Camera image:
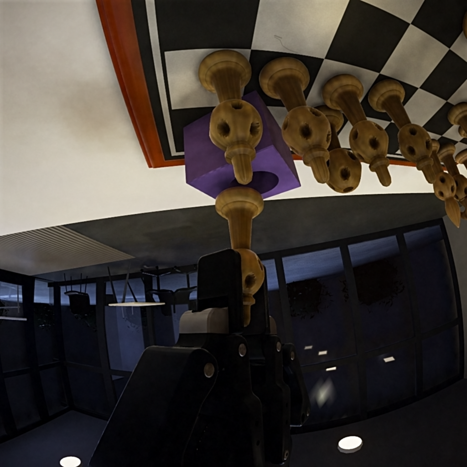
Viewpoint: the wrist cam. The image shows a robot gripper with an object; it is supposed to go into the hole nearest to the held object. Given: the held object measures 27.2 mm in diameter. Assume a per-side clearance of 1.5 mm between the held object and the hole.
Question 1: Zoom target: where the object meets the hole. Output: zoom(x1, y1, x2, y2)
zoom(160, 150, 310, 300)
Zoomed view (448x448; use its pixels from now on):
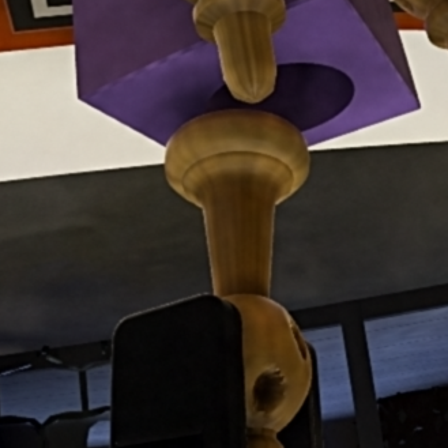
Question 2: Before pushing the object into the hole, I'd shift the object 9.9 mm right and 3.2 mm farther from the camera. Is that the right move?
Not yet. Swing the object's back end 6° right and 9° farther from the camera, pivoting on its leading end. Then make that move, and slide it straight in.
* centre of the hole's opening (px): (280, 103)
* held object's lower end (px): (236, 149)
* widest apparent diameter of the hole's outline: 152 px
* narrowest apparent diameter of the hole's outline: 71 px
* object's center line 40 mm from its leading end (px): (244, 353)
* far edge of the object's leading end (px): (244, 185)
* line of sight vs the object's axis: 56°
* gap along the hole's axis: 9.7 mm
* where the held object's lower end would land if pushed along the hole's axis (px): (229, 105)
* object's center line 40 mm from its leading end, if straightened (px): (270, 358)
